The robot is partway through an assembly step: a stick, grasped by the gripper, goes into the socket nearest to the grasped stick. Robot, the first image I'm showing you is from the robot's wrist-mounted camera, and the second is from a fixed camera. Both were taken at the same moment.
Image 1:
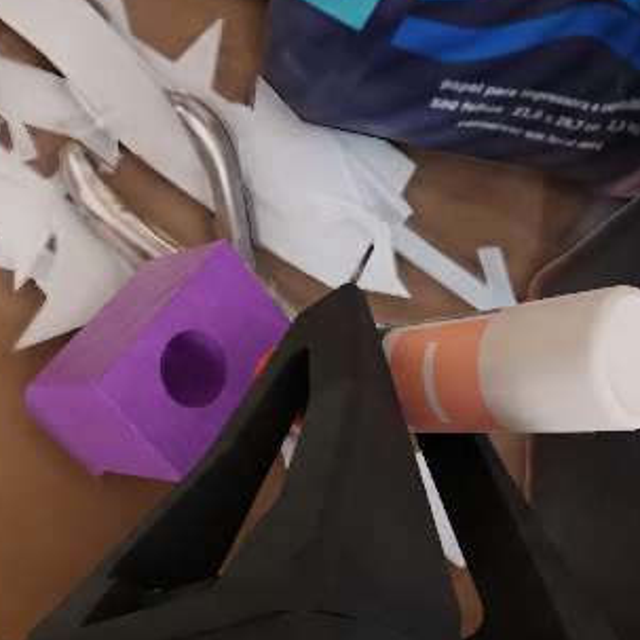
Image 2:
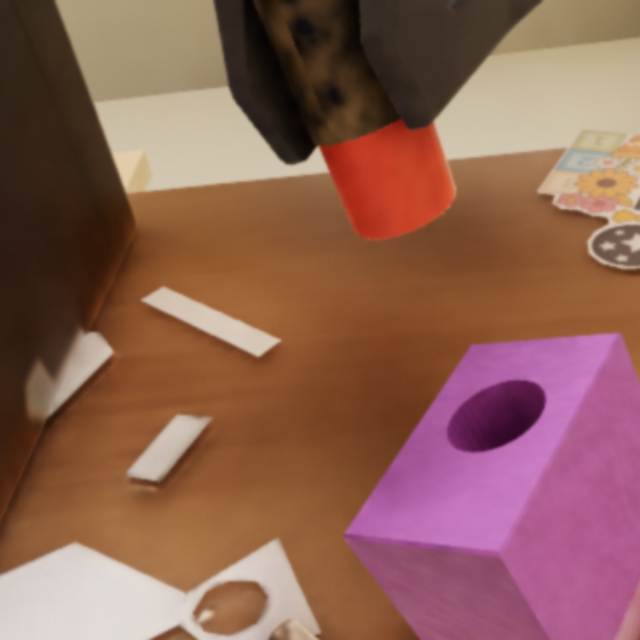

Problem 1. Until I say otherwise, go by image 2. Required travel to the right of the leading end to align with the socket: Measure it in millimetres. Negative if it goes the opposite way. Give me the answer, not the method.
-2.1
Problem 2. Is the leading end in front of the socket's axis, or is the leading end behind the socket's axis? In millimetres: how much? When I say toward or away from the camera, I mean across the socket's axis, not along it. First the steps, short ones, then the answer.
Image 2: leading end at (406, 214), socket at (495, 415)
Image 1: leading end at (287, 385), socket at (194, 368)
Let g be the gap along the axis, d the offset away from image 2's camera, and s the offset to the right in image 2
s ≈ 2.1 mm
In image 2 it looks 33.9 mm out along the axis: 0.83 g + 0.56 d = 33.9
In image 1 it looks 4.6 mm across the axis (down is positive): 0.99 d - 0.11 s = 4.6
Solving: g = 37.6 mm, d = 4.9 mm
Answer: behind, 4.9 mm
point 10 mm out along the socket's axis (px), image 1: (218, 367)
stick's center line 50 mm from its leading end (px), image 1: (464, 373)
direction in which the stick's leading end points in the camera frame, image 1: [-0.55, 0.21, 0.81]
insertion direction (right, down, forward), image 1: [-0.64, 0.19, 0.74]
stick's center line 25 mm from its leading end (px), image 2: (343, 44)
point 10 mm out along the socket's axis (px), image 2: (472, 371)
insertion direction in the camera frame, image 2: [0.45, 0.68, 0.58]
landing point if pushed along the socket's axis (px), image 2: (498, 396)
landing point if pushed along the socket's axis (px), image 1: (186, 388)
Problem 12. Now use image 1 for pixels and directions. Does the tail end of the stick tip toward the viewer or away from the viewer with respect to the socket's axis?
toward
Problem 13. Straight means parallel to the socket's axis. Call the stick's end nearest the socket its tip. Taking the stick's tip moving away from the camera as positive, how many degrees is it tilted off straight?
7°
